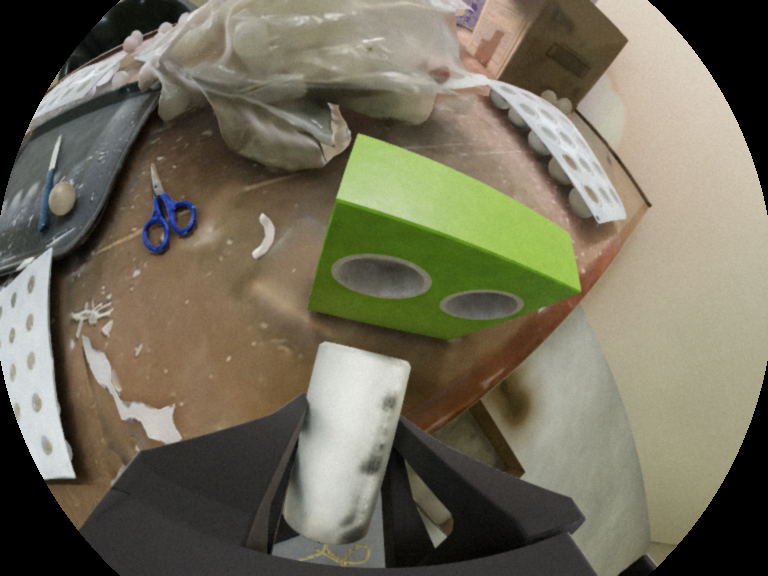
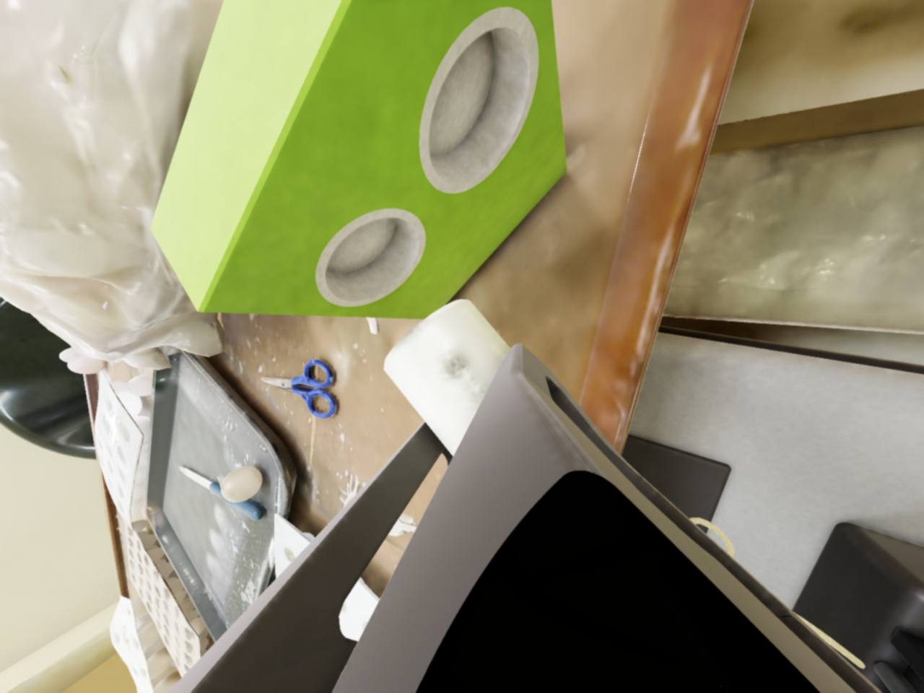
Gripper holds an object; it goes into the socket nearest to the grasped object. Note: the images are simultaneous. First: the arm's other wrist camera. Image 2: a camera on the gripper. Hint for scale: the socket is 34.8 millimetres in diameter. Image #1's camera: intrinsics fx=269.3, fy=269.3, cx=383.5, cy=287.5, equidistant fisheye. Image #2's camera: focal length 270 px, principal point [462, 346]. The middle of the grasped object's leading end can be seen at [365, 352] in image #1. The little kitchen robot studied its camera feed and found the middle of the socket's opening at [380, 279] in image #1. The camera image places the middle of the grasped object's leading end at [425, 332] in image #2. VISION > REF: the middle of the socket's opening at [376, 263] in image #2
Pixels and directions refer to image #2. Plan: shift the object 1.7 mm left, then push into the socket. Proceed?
Not yet. That move goes the wrong way. Swing the object's tail end 8° towards the camera, pivoting on its leading end. Move the object 1.7 mm right. Then slide it straight in.
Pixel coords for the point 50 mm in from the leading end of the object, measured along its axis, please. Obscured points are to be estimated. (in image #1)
[336, 477]
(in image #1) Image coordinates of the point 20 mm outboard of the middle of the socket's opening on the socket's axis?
[373, 327]
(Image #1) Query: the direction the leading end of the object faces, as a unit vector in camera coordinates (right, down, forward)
[0.22, -0.93, 0.28]
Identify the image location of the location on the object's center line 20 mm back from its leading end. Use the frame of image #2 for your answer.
[466, 382]
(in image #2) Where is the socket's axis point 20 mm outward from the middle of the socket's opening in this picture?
[411, 306]
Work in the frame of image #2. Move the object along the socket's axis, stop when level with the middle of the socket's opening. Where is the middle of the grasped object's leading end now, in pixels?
[373, 267]
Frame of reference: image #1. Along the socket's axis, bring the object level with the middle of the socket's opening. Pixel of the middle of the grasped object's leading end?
[377, 278]
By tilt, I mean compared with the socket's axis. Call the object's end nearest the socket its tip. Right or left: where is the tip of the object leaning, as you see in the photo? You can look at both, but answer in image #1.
right
